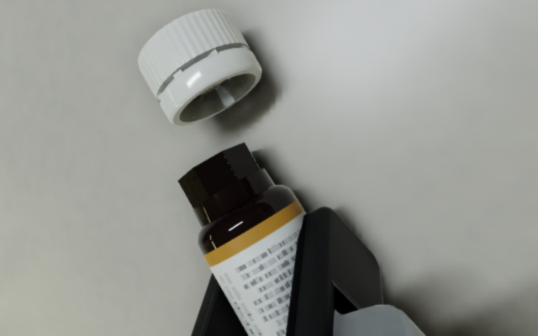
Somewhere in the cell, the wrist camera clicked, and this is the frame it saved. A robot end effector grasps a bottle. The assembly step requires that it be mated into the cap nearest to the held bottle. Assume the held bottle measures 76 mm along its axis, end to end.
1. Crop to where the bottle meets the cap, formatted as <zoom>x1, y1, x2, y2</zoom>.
<zoom>10, 6, 340, 336</zoom>
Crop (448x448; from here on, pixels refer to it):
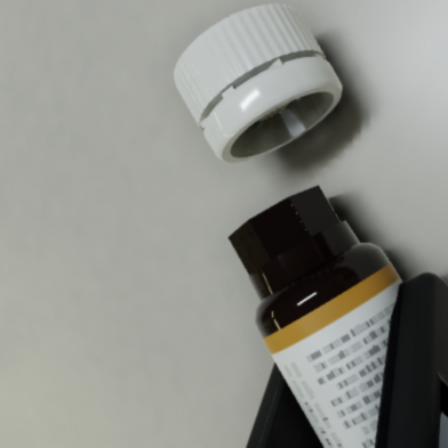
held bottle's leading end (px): (276, 212)
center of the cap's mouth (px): (283, 126)
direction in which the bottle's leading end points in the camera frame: [-0.51, -0.86, 0.07]
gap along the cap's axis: 10.5 mm
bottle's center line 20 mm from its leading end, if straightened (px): (337, 318)
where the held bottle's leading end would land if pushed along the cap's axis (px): (245, 158)
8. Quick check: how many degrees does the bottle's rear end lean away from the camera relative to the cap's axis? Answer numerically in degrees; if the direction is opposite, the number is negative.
+1
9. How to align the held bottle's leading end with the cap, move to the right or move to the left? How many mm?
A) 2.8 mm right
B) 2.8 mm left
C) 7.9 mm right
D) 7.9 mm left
C
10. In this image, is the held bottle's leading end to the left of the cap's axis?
yes
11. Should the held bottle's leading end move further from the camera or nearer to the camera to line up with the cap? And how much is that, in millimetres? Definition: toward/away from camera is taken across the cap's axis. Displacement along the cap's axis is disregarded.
nearer, 5.6 mm
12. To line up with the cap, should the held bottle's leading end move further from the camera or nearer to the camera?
nearer
